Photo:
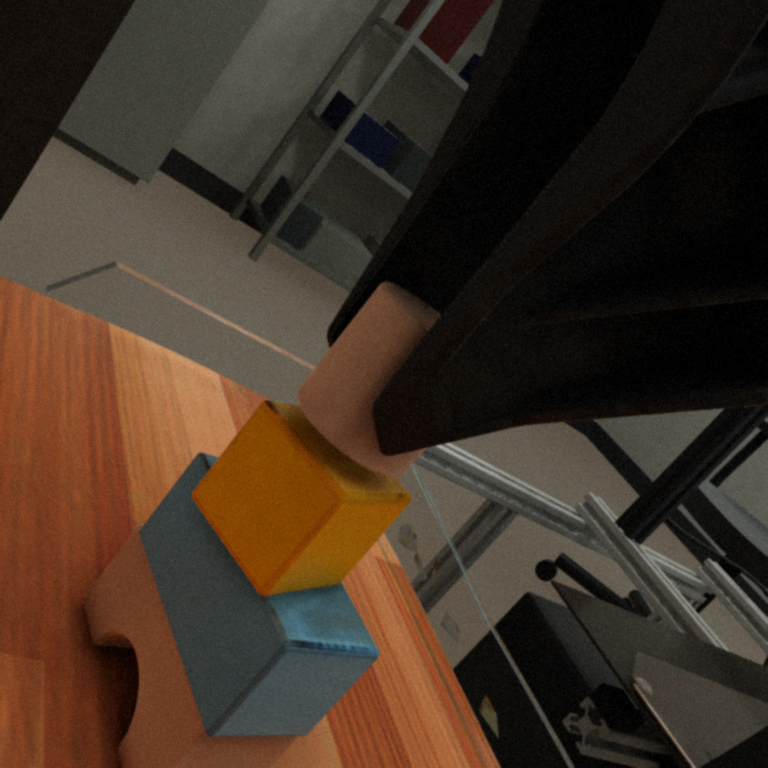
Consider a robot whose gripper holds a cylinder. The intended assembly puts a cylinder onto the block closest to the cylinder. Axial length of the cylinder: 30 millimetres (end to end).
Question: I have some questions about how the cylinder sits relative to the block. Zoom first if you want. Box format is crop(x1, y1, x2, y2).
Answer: crop(210, 340, 480, 610)
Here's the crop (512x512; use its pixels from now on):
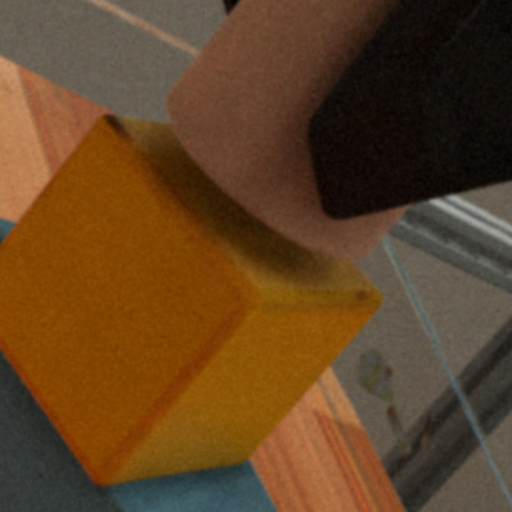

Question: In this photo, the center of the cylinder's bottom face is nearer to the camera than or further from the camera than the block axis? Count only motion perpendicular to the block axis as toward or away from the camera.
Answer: Nearer

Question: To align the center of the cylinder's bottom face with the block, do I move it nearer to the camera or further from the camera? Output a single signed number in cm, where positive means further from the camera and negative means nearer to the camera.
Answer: 0.16

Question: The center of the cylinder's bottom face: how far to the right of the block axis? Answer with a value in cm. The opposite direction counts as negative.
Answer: -0.08
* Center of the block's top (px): (250, 206)
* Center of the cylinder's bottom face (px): (266, 175)
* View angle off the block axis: 70°
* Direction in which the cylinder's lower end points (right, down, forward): [-0.61, 0.75, 0.25]
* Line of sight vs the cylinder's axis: 72°
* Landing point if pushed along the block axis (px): (242, 205)
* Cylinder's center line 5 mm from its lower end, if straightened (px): (293, 142)
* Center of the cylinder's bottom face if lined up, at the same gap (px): (275, 176)
